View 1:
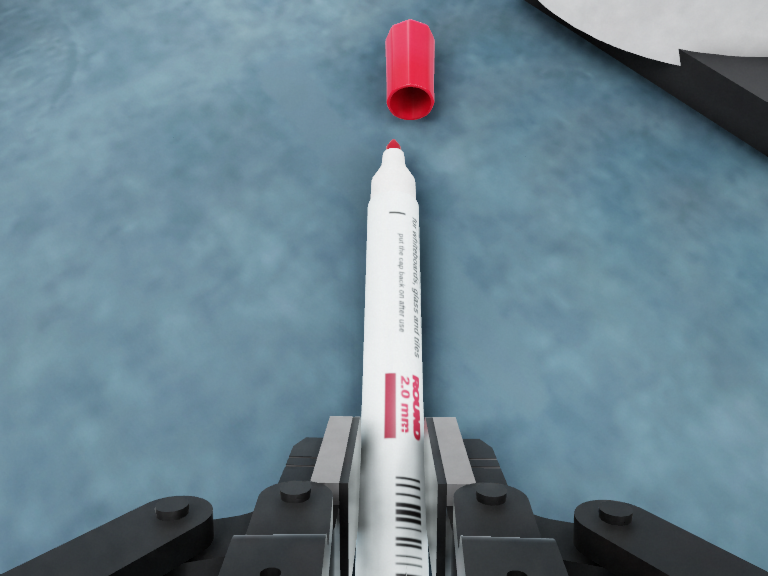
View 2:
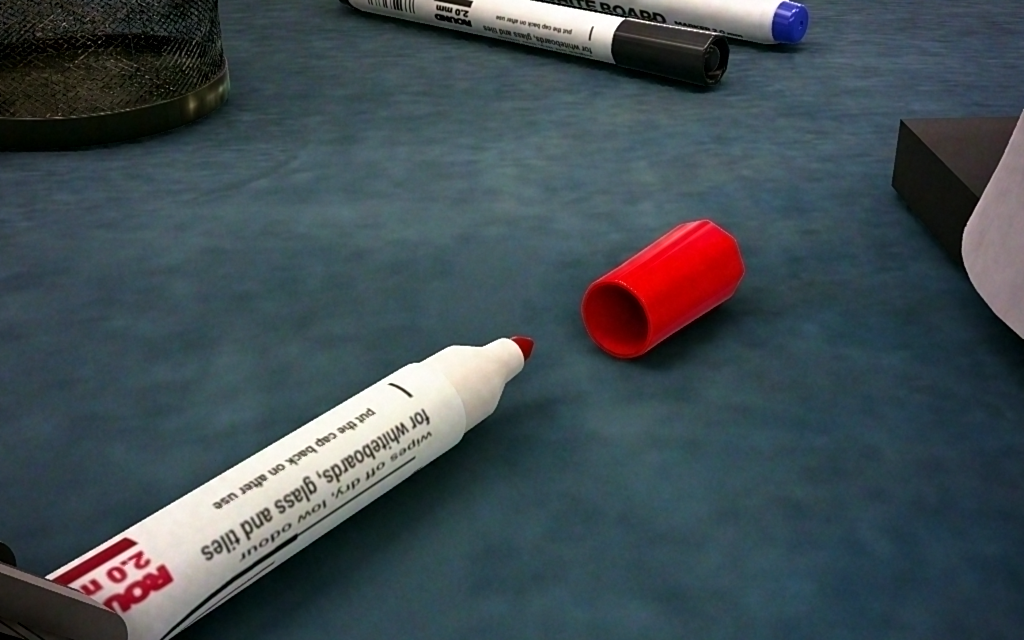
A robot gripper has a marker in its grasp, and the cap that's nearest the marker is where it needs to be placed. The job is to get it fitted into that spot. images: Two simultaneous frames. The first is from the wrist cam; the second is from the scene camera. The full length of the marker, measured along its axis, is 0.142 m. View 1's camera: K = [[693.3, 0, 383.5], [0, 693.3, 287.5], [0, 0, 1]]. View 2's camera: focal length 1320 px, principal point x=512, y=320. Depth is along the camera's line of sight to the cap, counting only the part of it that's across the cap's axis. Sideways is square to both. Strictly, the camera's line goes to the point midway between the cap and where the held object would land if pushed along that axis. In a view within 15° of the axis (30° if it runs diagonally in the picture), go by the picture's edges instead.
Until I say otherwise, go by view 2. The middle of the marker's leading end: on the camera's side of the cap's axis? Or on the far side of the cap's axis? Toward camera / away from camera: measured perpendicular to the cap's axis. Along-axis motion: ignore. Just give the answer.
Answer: Far side

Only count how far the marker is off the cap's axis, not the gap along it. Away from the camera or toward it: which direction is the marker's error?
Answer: Away from the camera.

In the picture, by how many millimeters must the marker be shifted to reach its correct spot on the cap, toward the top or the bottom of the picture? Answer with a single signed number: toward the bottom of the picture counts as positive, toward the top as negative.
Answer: +4.8 mm

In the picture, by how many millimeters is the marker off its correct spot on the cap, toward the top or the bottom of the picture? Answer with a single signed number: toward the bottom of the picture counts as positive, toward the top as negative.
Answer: -4.8 mm
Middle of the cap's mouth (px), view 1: x=410, y=103
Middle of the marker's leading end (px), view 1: x=393, y=141
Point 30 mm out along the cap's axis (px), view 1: x=410, y=172
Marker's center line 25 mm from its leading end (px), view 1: x=393, y=204
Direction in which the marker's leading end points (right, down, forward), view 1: [0.01, -0.84, 0.55]
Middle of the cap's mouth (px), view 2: x=616, y=319
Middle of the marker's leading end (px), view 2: x=530, y=342
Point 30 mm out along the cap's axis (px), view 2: x=513, y=387
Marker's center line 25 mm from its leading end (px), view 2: x=435, y=402
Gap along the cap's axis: 18.5 mm
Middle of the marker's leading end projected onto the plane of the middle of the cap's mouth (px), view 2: x=591, y=303
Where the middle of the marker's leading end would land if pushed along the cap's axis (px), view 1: x=394, y=99

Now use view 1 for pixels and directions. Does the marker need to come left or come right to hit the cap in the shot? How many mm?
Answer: Right, 5.3 mm

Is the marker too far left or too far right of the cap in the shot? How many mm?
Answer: Left, 5.3 mm
